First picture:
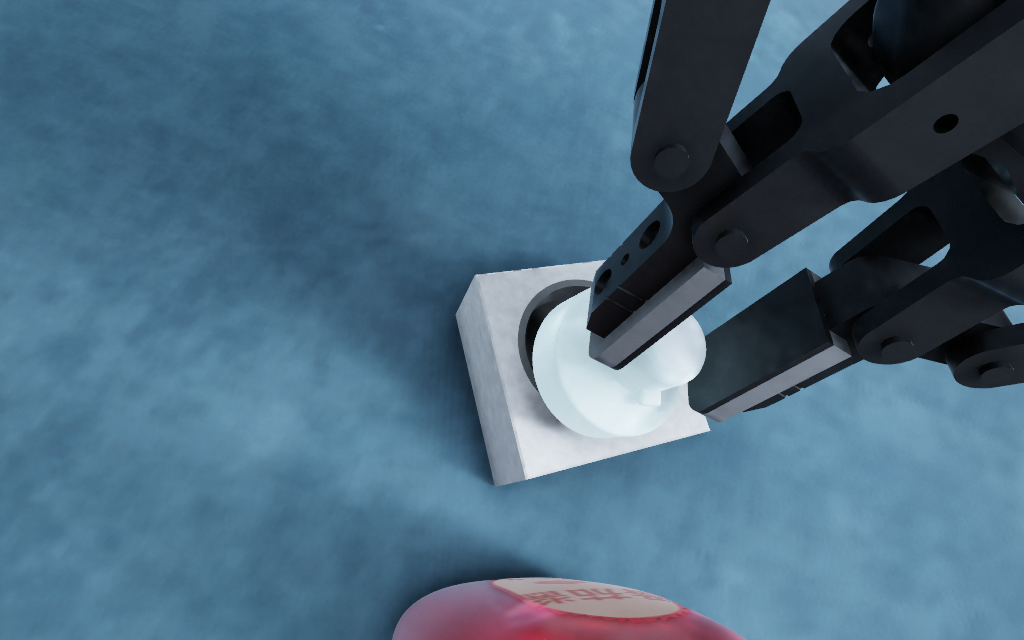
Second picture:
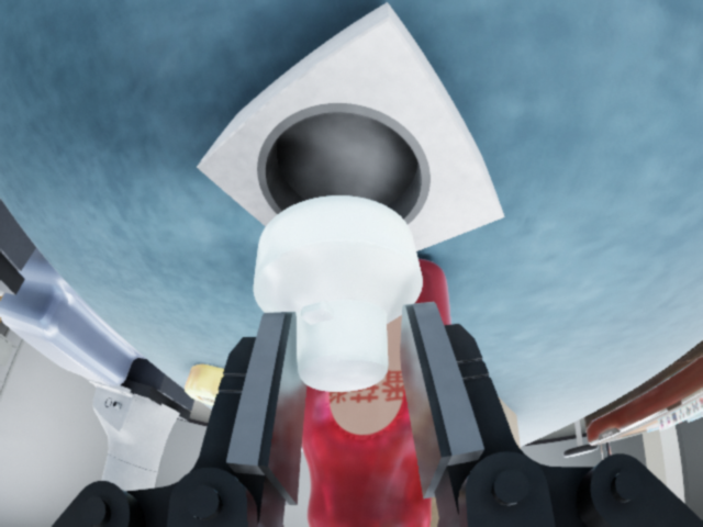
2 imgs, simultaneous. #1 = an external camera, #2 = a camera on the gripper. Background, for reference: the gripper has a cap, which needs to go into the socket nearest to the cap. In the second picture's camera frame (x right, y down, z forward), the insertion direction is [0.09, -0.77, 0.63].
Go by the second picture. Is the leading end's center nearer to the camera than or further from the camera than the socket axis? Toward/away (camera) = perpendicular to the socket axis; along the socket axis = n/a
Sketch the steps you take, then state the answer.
The second picture: leading end at (336, 252), socket at (342, 184)
The first picture: leading end at (595, 365), socket at (588, 346)
Let g be the gap along the axis, d the offset away from the second picture's camera, and s the offset to the right in the second picture
s ≈ 1.5 mm
In the second picture it looks 18.4 mm out along the axis: 0.61 g + 0.79 d - 0.01 s = 18.4
In the first picture it looks -1.6 mm out along the axis: 0.51 g - 0.8 d + 0.32 s = -1.6
Solving: g = 14.7 mm, d = 12.0 mm
Answer: further
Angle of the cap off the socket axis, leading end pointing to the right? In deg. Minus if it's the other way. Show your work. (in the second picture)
Leading end at (336, 252)
30 mm back along its center line: (342, 357)
If it were straight, that would be at (320, 354)
The difference has a component of 21.9 px to the right
At about 4.51 px/mm, that's 21.9 / 4.51 = 4.9 mm
Its back end leans asin(4.9 / 30) = 9° that way, so its leading end points to the left
Answer: -9
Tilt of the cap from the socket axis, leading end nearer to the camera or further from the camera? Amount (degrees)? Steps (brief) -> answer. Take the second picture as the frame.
Leading end at (336, 252)
30 mm back along its center line: (342, 357)
If it were straight, that would be at (320, 354)
The difference has a component of 1.3 px further from the camera
At about 1.74 px/mm, that's 1.3 / 1.74 = 0.7 mm
Its back end leans asin(0.7 / 30) = 1° that way, so its leading end points nearer to the camera
Answer: 1° nearer
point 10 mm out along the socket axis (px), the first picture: (601, 336)
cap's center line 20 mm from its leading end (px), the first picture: (637, 353)
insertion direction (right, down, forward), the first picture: [-0.28, 0.35, 0.90]
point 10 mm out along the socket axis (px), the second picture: (337, 207)
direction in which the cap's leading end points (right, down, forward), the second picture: [-0.07, -0.80, 0.59]
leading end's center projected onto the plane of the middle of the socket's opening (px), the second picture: (341, 215)
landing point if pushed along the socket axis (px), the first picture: (576, 377)
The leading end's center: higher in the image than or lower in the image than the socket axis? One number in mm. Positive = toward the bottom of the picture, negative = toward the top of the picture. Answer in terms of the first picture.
+11.0
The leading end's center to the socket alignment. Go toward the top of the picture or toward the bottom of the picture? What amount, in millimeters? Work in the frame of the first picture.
11.0 mm up
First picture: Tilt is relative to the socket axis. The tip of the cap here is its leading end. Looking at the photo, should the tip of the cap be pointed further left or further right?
It should be pointed further right.
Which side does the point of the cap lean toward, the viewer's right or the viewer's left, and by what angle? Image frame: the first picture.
The viewer's left, 7°
